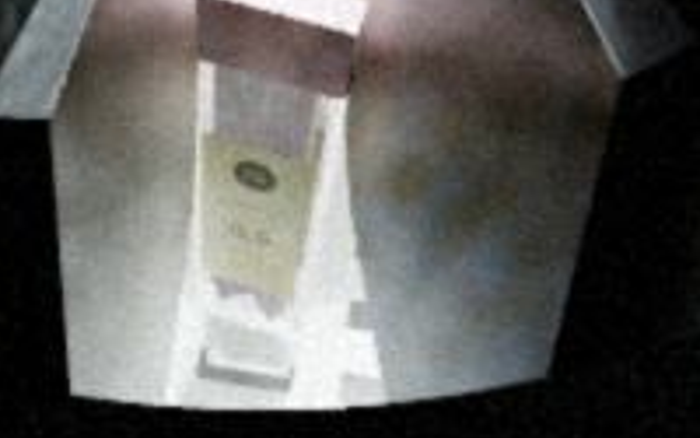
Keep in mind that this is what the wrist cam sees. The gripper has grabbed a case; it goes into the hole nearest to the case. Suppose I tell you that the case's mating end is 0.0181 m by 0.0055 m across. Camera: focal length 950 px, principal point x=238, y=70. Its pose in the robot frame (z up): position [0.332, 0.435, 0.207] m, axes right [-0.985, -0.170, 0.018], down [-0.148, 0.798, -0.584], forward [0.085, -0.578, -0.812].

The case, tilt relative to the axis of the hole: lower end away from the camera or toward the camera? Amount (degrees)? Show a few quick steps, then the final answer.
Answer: If it were straight, the case would be seen about 22° from end-on
It's seen about 25° from end-on
Its upper end leans 25 - 22 = 3° away from the camera, so its lower end points toward the camera
Answer: Toward, 3°

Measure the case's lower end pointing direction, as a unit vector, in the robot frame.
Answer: [0.00, 0.06, -1.00]

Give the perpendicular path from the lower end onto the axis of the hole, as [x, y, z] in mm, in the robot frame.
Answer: [-0.4, 0.2, 0.0]

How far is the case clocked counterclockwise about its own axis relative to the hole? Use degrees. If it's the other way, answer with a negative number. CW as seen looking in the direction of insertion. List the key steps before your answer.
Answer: Across its lower end, its midline runs from x=194, y=294 to x=301, y=330
Matched to the hole, that would run from x=192, y=302 to x=303, y=321
So it's rolled about 9° clockwise
Answer: -9

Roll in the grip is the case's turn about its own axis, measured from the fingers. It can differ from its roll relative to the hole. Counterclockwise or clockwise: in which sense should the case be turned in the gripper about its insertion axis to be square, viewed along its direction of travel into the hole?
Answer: Counterclockwise

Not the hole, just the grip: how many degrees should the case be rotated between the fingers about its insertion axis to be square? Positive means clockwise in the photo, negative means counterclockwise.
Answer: -17°

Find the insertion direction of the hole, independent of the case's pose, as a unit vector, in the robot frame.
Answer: [0.00, 0.00, -1.00]

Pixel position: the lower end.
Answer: x=247, y=311

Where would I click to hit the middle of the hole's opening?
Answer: x=245, y=370

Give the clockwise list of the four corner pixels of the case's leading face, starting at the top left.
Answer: x=200, y=279, x=306, y=314, x=296, y=345, x=188, y=309

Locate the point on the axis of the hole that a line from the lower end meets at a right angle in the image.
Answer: x=249, y=313

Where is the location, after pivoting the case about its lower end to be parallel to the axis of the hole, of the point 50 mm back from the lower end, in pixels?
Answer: x=258, y=149

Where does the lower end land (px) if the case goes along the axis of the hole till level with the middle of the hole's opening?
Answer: x=243, y=369
